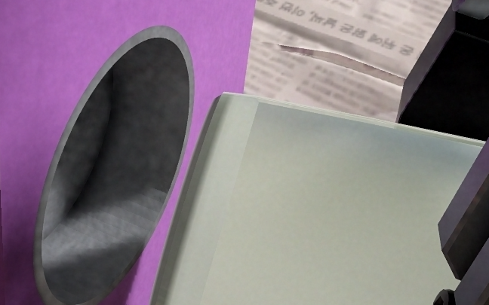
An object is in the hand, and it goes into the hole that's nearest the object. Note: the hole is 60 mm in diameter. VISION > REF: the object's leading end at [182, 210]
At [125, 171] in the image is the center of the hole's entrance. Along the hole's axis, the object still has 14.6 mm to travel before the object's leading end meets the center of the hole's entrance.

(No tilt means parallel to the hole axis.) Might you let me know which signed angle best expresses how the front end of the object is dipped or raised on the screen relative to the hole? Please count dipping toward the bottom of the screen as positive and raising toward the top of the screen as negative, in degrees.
+4°
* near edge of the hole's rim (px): [64, 145]
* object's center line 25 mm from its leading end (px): [300, 248]
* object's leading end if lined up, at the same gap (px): [185, 195]
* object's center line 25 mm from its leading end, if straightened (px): [296, 257]
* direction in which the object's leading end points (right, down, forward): [-0.94, -0.27, 0.18]

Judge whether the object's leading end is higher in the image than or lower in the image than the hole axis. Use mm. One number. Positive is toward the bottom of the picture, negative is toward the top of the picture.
3.2

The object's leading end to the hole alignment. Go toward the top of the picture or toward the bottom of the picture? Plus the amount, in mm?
3.2 mm up

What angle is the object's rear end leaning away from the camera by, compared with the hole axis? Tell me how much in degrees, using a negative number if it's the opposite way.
15

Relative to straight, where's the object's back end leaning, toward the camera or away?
It's leaning away from the camera.
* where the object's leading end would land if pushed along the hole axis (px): [123, 186]
